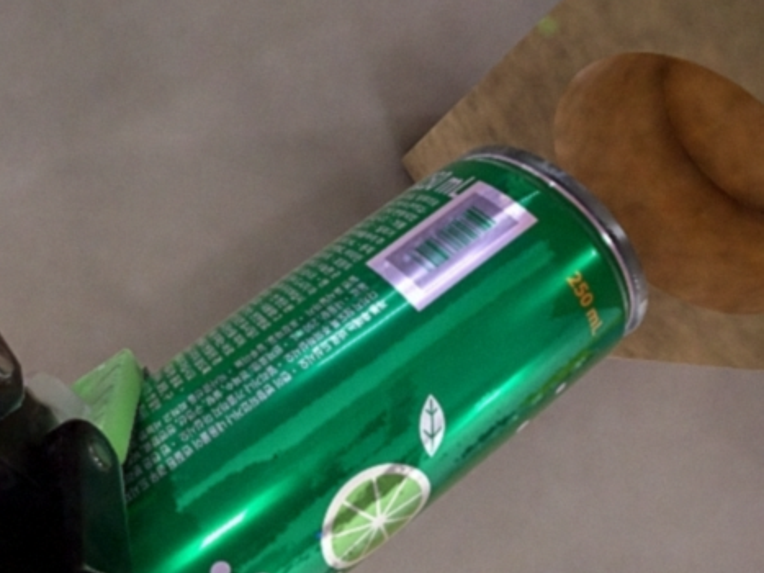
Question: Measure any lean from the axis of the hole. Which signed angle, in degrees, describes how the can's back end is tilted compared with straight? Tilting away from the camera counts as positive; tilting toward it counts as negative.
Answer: -5°

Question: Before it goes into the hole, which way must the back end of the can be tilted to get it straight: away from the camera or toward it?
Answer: The back end must be tilted 5° away from the camera.

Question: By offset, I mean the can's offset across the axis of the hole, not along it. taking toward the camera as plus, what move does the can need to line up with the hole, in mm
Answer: +18.1 mm

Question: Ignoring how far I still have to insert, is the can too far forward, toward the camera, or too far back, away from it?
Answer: It's too far back.

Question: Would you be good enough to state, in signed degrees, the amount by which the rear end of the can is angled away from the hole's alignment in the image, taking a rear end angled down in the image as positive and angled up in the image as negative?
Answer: +5°

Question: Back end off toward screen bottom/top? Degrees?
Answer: Toward screen bottom, 5°
